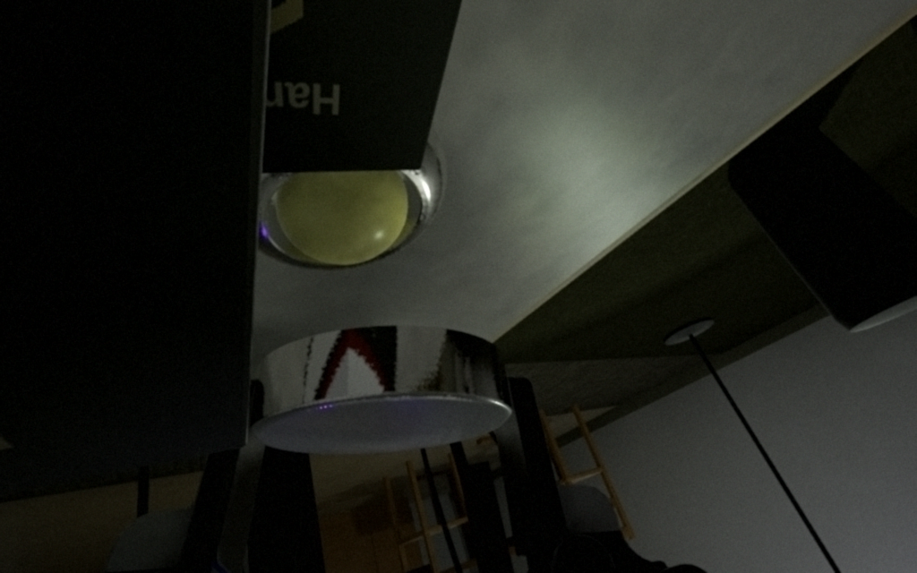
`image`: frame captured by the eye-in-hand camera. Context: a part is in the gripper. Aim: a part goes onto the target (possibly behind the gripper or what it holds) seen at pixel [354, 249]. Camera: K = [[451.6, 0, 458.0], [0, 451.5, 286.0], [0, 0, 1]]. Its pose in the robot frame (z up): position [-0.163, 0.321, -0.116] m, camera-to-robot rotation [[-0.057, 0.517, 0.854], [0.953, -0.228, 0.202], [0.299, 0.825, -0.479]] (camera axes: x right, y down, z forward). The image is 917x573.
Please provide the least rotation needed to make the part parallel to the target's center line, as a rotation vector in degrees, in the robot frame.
[-11, -2, 0]

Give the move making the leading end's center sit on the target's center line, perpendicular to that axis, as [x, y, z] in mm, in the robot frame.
[0.4, -0.3, 0.0]

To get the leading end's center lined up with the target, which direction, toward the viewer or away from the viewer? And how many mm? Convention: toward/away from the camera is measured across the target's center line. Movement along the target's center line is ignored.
0 mm

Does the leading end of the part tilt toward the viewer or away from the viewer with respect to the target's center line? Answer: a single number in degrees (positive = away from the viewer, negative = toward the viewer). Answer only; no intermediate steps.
-2

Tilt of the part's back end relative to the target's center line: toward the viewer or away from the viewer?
Away

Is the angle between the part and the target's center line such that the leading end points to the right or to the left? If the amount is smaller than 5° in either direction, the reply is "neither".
Right

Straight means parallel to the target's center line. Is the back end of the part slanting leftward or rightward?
It slants leftward.

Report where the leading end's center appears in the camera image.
[385, 374]

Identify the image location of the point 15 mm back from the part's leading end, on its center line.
[387, 432]

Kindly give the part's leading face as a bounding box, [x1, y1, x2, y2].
[256, 325, 502, 405]

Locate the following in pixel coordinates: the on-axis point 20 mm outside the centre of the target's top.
[367, 303]

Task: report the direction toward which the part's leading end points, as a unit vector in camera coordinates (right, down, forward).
[-0.10, -0.87, 0.47]

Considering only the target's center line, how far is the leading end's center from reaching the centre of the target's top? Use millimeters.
43 mm

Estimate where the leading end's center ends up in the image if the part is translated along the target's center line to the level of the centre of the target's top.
[355, 248]
